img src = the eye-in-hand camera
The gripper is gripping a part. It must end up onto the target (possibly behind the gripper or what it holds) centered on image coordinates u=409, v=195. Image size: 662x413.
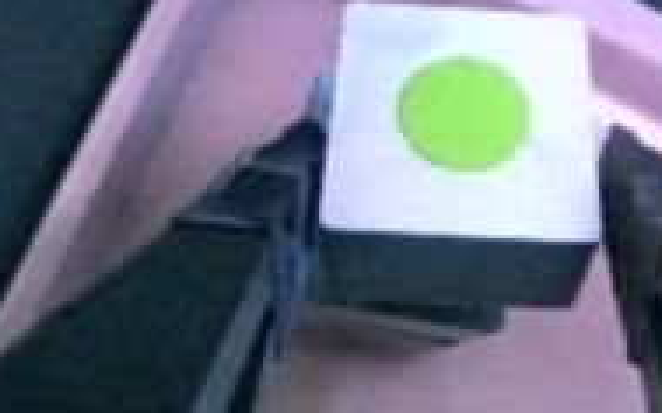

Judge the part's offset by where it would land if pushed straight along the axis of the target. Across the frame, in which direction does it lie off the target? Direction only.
right
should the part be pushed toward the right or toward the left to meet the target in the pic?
toward the left
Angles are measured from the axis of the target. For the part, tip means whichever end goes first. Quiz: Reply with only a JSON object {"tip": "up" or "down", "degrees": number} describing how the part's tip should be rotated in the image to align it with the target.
{"tip": "up", "degrees": 18}
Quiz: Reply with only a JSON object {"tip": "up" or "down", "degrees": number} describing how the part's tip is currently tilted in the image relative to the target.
{"tip": "down", "degrees": 18}
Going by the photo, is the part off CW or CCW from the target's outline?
It's off 4° CCW.
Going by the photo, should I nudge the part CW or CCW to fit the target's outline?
Nudge it 4° CW.
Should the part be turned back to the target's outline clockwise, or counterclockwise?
clockwise
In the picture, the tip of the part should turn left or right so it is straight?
left
